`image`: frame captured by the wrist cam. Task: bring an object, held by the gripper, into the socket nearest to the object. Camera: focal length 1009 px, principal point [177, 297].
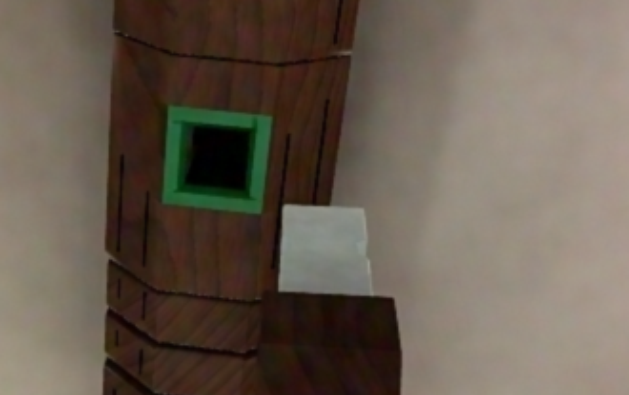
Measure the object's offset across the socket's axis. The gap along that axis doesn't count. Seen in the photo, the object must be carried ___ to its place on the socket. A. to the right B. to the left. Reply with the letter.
B

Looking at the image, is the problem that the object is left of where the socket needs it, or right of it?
It's right of it.

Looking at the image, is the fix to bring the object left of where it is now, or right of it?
The fix is to bring it left.

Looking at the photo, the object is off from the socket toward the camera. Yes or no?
Yes

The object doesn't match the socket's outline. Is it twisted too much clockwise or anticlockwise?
anticlockwise

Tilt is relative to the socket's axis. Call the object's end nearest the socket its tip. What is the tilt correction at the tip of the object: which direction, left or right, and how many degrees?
Right, 2°

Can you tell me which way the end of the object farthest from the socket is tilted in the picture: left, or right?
Right

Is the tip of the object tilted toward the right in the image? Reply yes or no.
no

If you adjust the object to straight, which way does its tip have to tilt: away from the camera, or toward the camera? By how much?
Away from the camera, 5 degrees

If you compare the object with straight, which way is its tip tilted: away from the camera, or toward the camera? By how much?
Toward the camera, 5 degrees
